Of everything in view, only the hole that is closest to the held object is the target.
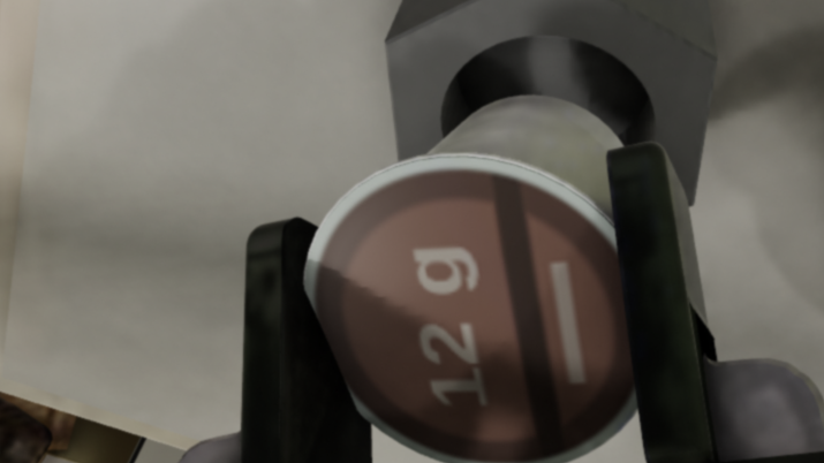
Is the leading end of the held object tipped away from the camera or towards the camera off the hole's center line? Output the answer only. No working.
away

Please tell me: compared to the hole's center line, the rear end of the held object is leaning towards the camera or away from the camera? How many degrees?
towards, 15°

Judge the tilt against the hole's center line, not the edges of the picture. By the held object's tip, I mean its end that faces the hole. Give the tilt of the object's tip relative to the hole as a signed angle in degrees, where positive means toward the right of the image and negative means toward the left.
+8°

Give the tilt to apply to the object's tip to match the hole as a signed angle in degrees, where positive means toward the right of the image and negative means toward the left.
-8°

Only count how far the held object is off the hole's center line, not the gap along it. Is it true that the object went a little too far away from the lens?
Yes

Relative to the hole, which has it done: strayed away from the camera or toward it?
away
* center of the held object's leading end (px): (537, 189)
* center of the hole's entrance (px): (547, 129)
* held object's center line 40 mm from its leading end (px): (485, 304)
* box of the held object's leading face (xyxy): [440, 92, 639, 278]
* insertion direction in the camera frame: [0.08, -0.61, 0.78]
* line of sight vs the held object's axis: 26°
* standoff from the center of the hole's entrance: 10 mm
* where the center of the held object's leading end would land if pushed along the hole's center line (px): (542, 154)
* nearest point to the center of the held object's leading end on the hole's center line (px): (543, 164)
